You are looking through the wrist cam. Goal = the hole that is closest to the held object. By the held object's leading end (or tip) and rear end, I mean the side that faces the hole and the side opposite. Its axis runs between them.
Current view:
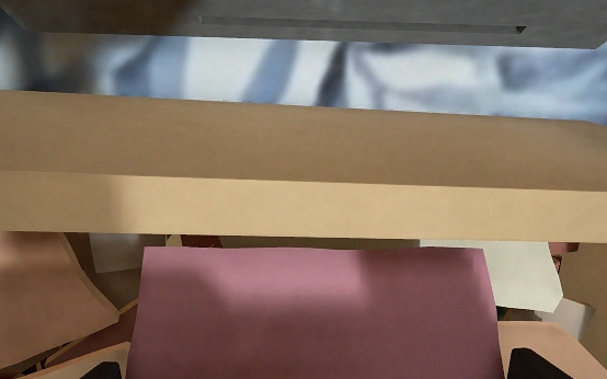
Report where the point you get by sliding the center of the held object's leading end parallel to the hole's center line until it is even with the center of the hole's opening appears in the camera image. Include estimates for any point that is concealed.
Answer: (317, 28)

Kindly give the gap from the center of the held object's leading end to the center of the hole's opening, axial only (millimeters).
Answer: 48.2

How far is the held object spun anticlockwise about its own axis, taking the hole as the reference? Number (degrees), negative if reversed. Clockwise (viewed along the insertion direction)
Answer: +3

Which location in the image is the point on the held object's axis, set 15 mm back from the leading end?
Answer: (312, 323)

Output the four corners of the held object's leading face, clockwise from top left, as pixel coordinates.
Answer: (144, 246), (482, 245), (478, 250), (148, 251)

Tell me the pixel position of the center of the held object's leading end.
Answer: (312, 248)

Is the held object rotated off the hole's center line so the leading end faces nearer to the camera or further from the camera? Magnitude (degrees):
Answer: 14° further

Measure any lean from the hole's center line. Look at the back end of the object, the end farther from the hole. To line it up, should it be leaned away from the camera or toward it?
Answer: Away

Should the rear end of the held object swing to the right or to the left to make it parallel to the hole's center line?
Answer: Left

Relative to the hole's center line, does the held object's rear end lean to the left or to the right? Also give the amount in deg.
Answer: 2° right

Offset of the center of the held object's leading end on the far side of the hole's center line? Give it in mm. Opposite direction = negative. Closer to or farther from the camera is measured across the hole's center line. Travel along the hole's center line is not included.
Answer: +1.6

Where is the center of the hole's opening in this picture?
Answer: (361, 25)

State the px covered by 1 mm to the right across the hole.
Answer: 4.6

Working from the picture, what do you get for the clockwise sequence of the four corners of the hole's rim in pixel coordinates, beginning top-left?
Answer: (198, 16), (526, 26), (519, 34), (200, 24)
